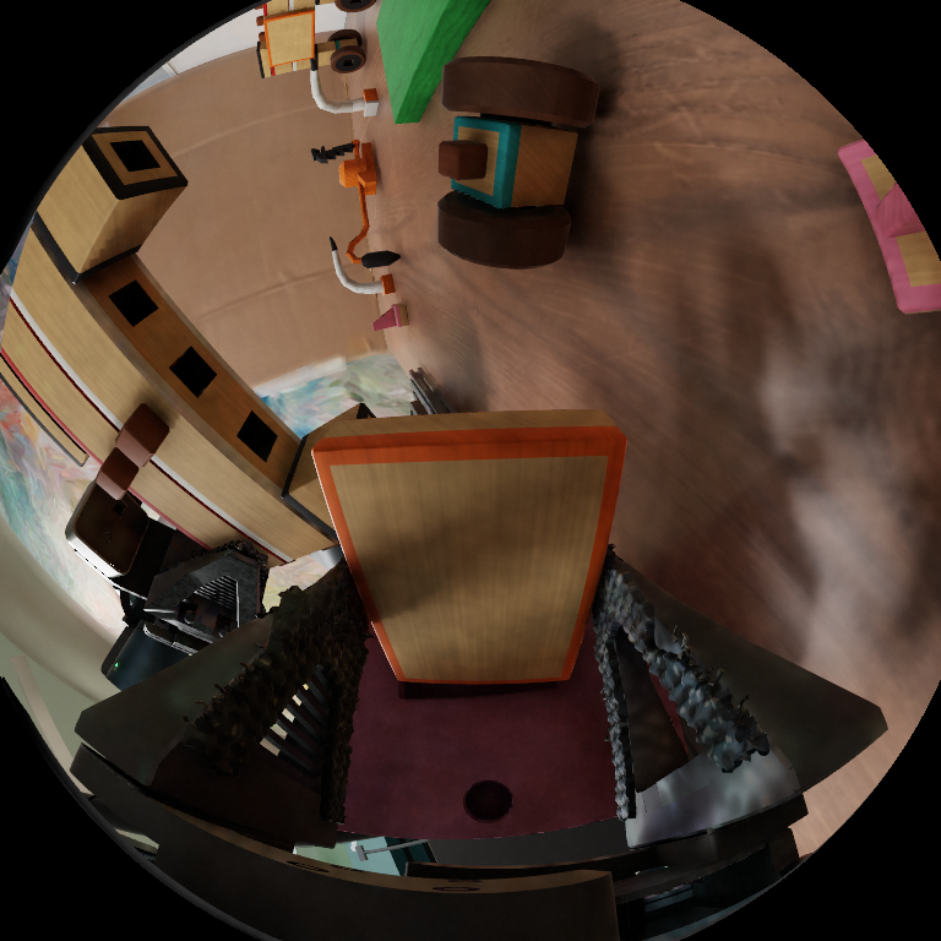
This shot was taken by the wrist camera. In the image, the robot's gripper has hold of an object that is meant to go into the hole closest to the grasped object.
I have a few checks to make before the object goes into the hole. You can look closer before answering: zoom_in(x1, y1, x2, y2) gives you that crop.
zoom_in(260, 270, 690, 700)
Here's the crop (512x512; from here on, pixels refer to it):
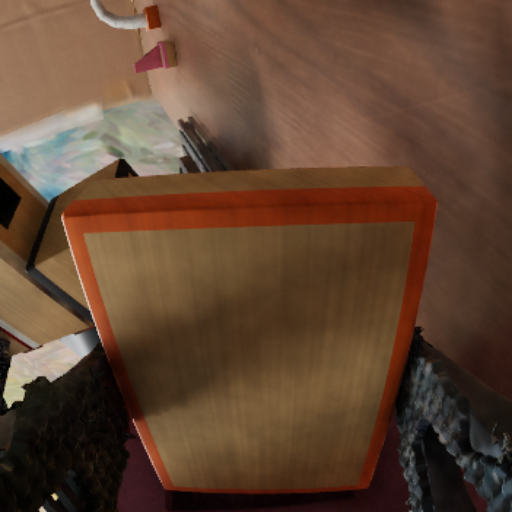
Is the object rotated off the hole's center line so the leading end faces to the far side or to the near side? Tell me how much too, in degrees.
Near side, 11°
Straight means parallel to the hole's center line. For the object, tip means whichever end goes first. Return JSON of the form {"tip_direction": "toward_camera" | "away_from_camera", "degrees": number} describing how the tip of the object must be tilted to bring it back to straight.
{"tip_direction": "away_from_camera", "degrees": 11}
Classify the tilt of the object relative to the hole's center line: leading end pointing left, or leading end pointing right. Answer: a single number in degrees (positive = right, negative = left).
-2
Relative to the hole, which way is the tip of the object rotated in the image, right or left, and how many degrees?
Left, 2 degrees
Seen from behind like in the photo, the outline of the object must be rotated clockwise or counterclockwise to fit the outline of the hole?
counterclockwise
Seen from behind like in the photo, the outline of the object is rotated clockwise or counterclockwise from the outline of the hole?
clockwise
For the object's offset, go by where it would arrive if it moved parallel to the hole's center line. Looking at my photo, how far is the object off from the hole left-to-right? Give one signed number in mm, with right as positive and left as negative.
+2.5 mm
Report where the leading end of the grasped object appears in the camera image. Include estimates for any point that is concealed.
(266, 473)
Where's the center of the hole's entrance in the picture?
(260, 484)
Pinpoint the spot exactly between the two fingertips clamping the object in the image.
(260, 371)
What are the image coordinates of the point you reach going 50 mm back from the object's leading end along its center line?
(258, 370)
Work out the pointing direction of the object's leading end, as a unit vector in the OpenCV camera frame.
[0.06, 0.87, 0.49]
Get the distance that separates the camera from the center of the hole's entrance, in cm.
15.2 cm
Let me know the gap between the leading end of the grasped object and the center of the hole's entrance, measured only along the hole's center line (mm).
12.3 mm
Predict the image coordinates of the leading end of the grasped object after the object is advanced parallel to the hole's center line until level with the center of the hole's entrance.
(267, 483)
